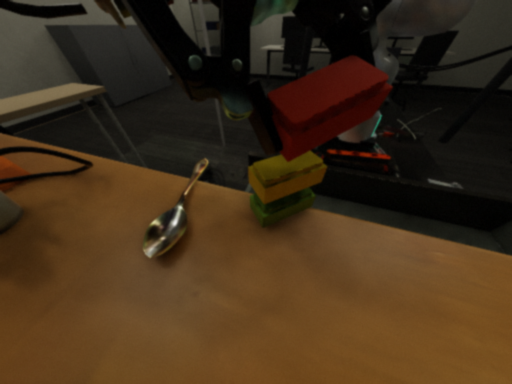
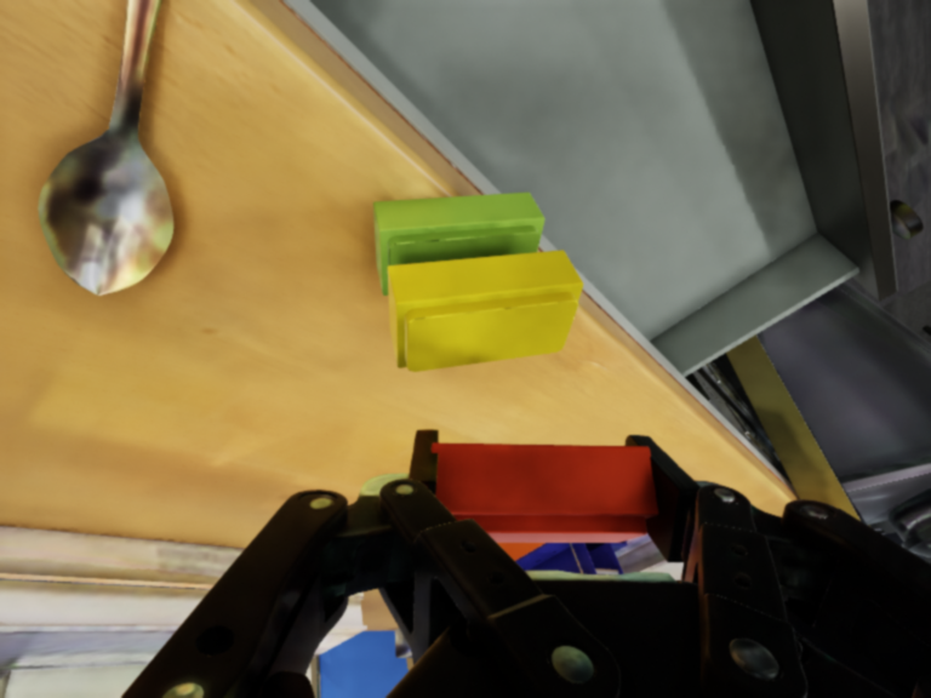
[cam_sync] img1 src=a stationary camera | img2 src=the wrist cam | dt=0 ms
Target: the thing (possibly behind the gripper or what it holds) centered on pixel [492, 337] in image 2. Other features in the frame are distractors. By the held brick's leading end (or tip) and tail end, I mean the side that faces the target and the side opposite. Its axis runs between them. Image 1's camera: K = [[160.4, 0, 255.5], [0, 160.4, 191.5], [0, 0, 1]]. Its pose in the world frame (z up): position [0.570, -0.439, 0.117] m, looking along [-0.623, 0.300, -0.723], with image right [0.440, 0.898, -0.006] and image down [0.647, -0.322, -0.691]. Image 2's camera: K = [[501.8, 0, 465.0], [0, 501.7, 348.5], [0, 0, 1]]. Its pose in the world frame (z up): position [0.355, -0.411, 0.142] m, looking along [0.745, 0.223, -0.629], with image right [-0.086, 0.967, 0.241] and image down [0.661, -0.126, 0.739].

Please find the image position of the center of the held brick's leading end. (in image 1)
(315, 123)
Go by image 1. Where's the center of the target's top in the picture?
(288, 162)
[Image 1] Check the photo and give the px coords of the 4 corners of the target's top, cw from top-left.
(251, 162), (305, 146), (325, 161), (266, 181)
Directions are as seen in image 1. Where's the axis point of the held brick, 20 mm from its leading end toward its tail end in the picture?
(325, 92)
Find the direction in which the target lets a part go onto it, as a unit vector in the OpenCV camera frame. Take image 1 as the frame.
[0.01, 0.69, 0.72]
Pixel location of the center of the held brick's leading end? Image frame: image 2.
(531, 458)
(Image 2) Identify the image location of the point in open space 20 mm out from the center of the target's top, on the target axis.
(509, 383)
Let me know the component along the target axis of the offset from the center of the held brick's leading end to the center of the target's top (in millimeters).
38.9 mm
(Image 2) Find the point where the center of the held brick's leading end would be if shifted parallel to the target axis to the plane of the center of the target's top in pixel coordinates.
(497, 364)
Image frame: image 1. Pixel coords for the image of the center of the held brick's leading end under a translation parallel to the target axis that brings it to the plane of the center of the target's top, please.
(303, 170)
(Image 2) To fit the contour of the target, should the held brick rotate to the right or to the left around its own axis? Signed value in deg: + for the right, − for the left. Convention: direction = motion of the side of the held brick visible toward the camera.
2
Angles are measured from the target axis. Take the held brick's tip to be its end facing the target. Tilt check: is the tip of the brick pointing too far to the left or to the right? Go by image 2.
right
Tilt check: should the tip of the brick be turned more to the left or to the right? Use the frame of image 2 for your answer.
left
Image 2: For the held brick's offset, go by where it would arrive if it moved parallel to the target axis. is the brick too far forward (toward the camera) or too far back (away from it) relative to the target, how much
too far back, 15.6 mm
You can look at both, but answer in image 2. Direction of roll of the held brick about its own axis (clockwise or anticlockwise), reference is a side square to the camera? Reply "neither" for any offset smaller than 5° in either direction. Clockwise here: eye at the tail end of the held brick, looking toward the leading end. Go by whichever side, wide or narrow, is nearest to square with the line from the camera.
Clockwise
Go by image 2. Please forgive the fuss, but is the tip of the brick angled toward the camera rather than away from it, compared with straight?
Yes
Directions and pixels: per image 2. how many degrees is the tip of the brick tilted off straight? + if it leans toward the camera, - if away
+10°
